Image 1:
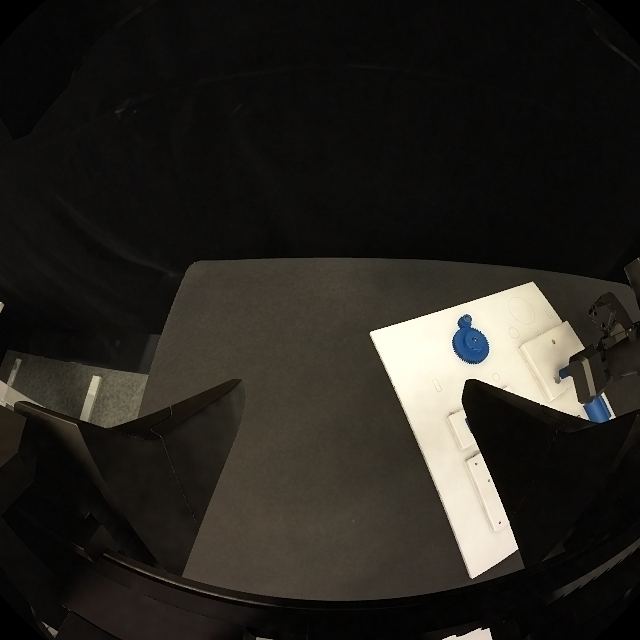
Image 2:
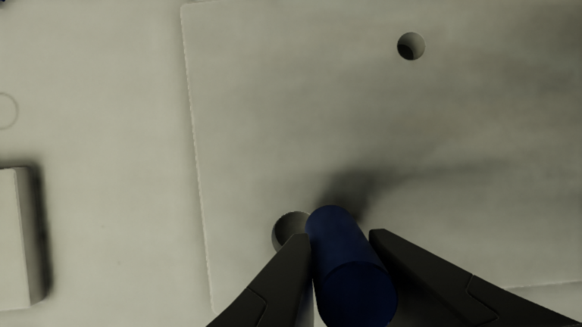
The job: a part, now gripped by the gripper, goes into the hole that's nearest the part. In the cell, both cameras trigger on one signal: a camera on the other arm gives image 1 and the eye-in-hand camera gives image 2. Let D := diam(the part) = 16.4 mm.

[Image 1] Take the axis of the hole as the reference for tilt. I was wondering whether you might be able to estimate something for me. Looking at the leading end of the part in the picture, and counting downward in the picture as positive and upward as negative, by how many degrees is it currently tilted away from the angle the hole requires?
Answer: -7°
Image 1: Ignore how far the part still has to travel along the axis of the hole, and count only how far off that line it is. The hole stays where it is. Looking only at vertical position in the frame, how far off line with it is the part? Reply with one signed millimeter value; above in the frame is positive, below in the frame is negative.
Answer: +1.9 mm
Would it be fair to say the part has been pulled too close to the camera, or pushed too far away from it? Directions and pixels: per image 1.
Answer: pushed
